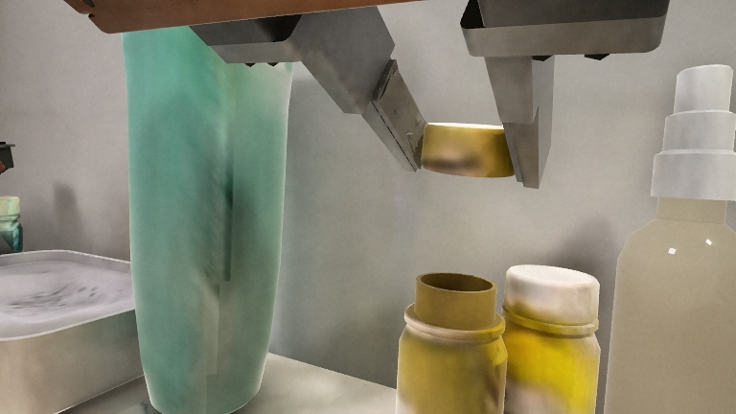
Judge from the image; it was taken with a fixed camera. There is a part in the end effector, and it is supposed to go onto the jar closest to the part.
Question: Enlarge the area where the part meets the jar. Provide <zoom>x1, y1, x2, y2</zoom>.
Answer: <zoom>300, 50, 600, 350</zoom>
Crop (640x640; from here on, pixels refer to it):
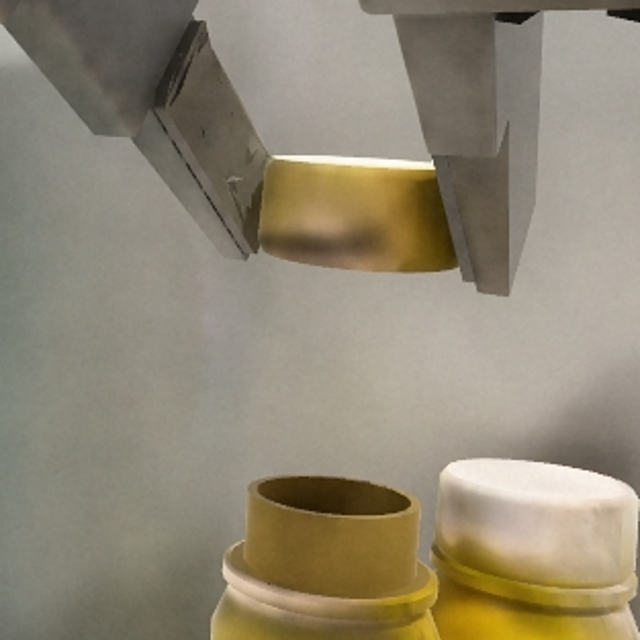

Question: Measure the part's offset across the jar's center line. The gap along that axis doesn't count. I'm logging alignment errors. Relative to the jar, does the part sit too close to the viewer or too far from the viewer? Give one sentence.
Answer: It sits too far from the viewer.

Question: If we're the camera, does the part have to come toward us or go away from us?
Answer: toward us

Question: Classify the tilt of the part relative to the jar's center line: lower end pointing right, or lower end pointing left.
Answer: Left

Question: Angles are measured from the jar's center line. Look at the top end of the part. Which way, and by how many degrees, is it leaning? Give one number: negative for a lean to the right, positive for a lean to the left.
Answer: -2°

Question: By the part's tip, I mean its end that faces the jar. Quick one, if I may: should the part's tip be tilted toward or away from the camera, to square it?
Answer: Toward

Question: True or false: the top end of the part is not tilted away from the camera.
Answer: True
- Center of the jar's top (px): [332, 494]
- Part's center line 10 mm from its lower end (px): [365, 190]
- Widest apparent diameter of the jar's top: 176 px
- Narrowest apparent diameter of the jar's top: 41 px
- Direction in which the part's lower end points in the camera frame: [-0.04, 0.97, 0.25]
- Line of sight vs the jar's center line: 76 degrees
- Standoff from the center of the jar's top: 37.2 mm
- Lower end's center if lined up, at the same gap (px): [347, 253]
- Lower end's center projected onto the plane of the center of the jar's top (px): [344, 488]
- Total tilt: 10 degrees
